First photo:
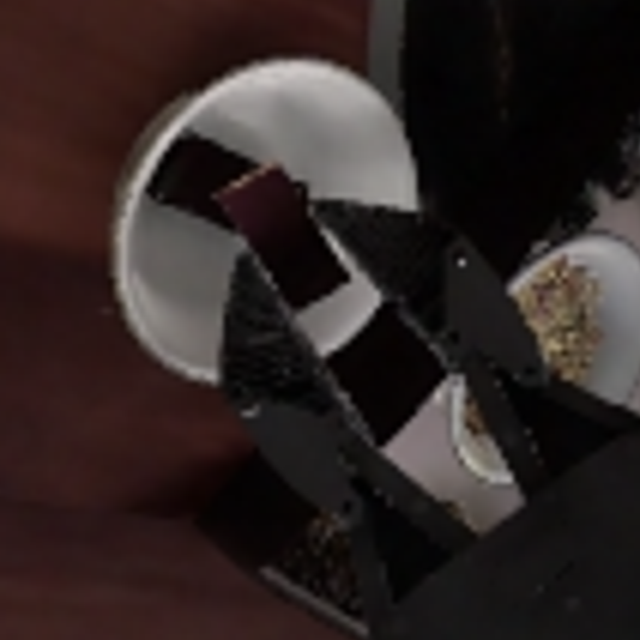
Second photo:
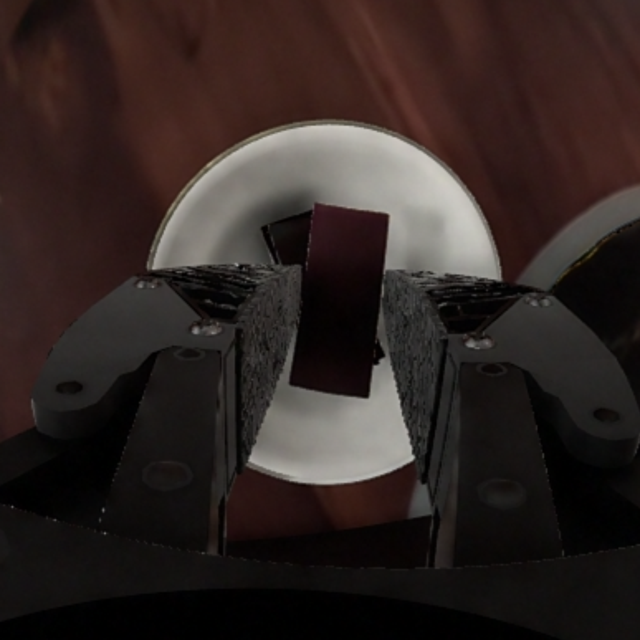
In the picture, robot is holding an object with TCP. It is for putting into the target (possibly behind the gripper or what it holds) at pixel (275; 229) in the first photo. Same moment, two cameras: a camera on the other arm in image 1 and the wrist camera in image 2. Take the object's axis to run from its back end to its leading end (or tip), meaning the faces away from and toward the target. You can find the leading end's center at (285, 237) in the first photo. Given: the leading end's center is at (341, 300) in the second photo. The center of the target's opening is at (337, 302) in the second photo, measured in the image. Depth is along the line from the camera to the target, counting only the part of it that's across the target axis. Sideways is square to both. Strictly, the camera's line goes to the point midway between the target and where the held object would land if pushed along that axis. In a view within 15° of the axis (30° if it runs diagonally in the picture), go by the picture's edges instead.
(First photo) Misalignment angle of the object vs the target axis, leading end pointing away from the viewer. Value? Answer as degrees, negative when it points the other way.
9
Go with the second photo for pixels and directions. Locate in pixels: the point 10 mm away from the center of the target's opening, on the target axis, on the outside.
(346, 303)
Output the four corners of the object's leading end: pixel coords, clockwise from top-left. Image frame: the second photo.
(314, 204), (391, 213), (368, 398), (288, 387)
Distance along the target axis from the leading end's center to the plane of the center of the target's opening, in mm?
8.0 mm
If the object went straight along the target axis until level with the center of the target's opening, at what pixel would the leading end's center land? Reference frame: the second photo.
(334, 299)
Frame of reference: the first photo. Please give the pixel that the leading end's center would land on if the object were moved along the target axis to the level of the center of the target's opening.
(271, 229)
